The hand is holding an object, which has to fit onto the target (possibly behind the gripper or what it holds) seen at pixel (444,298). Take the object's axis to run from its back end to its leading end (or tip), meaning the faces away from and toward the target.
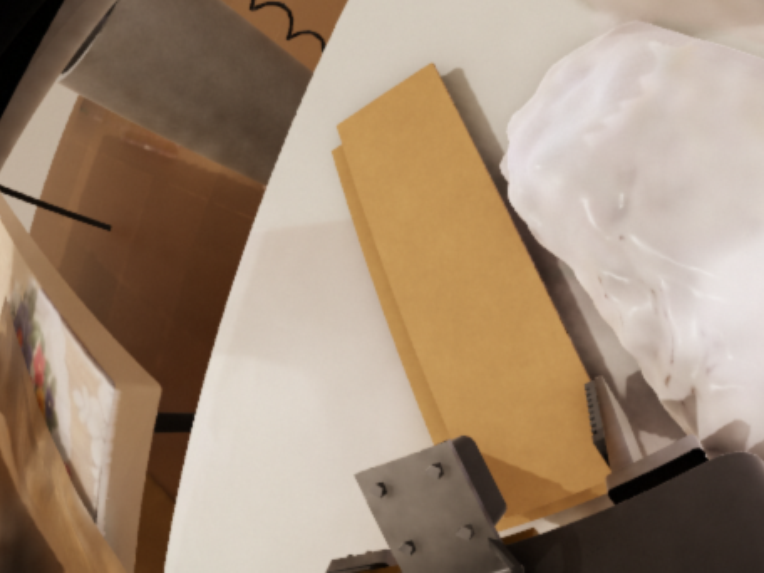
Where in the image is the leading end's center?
(459, 274)
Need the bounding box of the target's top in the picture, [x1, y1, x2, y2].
[330, 88, 613, 539]
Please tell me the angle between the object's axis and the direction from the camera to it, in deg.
24.2
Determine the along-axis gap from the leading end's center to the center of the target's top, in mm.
3.5
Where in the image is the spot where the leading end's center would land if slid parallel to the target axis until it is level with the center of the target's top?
(462, 275)
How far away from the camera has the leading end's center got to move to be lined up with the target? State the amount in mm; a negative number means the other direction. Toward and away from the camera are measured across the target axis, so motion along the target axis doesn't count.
4.9
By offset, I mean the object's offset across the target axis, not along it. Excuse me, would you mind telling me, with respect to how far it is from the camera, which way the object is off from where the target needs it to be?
Too near the camera
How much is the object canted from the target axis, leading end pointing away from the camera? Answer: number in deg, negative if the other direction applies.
1.0
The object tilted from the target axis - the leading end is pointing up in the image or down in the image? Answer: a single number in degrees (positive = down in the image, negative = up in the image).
-0.6
